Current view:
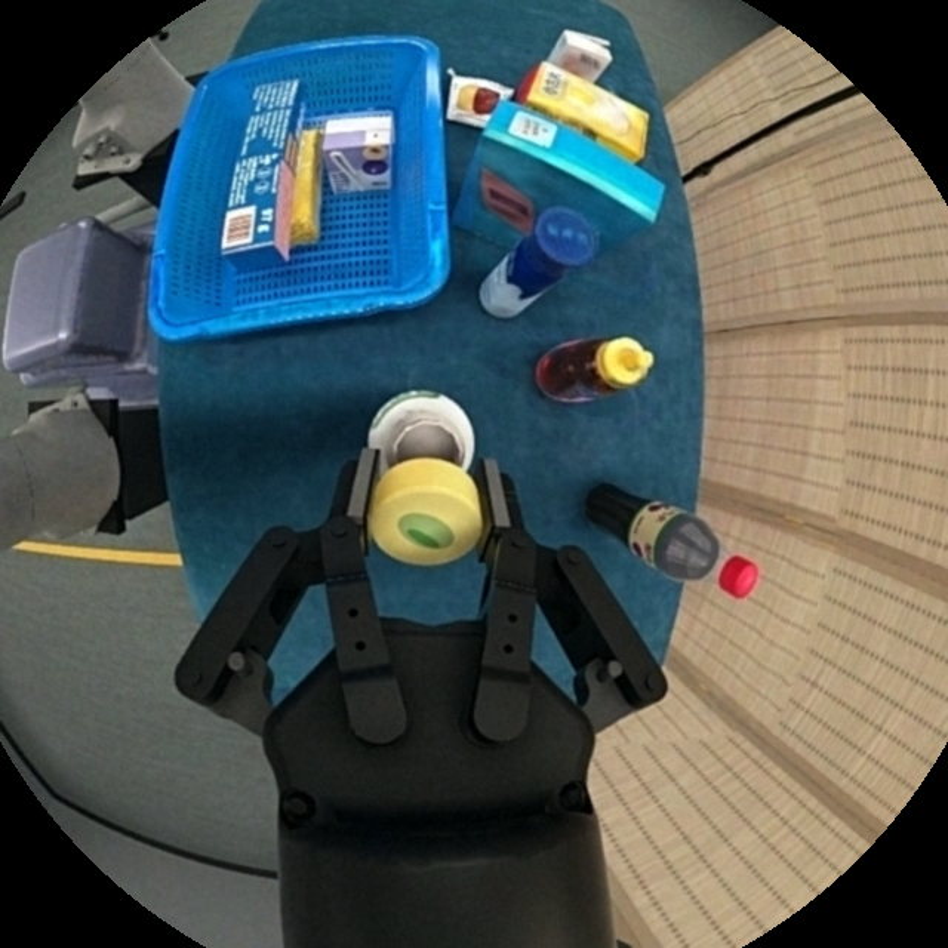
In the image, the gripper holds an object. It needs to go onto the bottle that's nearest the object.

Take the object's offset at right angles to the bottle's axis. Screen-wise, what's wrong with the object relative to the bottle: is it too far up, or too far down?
It's too far down on the screen.
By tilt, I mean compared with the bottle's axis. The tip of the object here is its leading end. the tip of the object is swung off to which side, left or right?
right
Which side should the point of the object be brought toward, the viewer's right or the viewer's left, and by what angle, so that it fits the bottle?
The viewer's left, 5°
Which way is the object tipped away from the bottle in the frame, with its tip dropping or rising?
rising
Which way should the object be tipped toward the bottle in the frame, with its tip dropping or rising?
dropping
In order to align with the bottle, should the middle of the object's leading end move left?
no
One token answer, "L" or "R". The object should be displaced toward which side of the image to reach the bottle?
R
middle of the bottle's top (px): (427, 456)
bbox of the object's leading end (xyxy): [375, 456, 477, 533]
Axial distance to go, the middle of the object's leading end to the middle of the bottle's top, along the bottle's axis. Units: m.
Hard to tell from nearly end-on: about 0.0260 to 0.0450 m. A side view would help.
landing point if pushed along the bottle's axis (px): (420, 479)
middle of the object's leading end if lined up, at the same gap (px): (435, 469)
